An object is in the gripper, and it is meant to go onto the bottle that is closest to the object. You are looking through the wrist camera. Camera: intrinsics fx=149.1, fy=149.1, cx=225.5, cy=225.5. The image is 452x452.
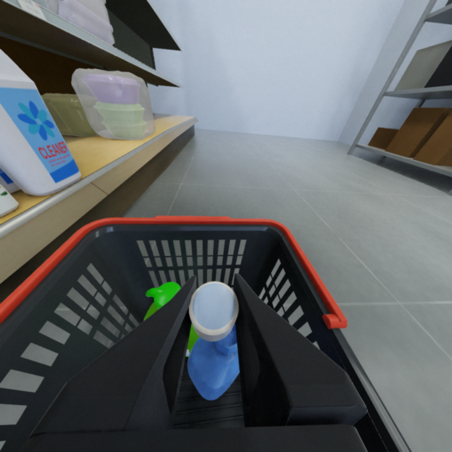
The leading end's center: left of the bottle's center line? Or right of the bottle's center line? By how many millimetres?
left, 12.8 mm

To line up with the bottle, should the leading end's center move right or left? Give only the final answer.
right

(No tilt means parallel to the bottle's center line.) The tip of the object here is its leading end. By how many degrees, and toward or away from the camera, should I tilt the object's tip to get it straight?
5 degrees, toward the camera.

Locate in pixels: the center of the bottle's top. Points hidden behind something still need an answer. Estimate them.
(229, 329)

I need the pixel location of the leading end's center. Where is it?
(213, 315)

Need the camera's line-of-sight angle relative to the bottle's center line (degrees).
17 deg

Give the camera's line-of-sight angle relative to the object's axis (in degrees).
15 deg

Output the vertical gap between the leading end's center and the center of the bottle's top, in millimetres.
24.9 mm

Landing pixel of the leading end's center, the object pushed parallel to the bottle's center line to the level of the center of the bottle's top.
(213, 327)
